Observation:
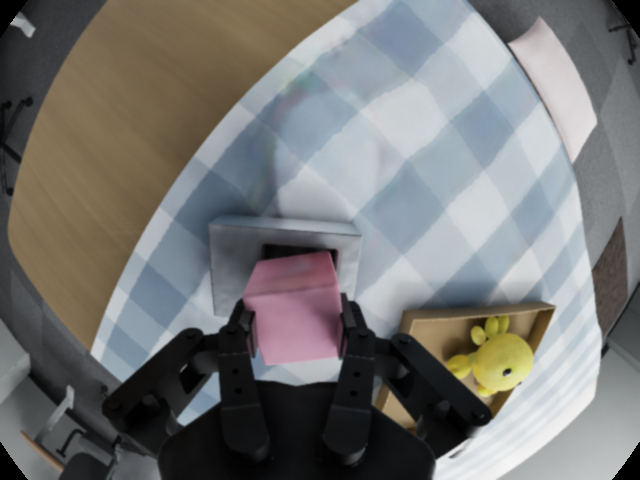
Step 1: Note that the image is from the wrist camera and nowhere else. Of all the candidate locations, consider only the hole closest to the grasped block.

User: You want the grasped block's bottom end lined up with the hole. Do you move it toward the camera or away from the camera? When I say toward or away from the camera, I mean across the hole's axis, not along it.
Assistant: Toward
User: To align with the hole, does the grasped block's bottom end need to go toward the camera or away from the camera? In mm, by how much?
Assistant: Toward, 4.7 mm
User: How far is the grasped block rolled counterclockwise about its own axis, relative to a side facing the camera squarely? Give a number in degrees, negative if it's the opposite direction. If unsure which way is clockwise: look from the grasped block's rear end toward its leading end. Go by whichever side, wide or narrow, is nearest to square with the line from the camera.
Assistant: +12
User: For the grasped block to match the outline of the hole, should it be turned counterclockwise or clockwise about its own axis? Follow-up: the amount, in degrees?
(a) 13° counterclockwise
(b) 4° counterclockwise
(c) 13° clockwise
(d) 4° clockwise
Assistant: c
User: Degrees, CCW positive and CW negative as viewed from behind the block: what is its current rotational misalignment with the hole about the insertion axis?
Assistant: 13°
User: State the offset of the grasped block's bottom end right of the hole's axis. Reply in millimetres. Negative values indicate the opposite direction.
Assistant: +1.1
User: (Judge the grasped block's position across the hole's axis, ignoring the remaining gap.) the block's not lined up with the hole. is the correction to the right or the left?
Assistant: to the left
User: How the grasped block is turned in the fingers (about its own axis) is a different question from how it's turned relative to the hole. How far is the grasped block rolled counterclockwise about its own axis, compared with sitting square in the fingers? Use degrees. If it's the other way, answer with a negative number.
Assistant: +11
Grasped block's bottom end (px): (298,288)
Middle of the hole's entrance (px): (297,281)
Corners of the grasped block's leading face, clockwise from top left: (256,260), (329,249), (337,312), (272,321)
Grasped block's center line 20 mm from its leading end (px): (298,302)
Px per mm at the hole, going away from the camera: 1.3
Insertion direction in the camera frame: [-0.04, -0.29, 0.96]
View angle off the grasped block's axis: 27°
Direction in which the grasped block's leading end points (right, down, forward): [-0.06, -0.28, 0.96]
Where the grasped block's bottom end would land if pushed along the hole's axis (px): (298,287)
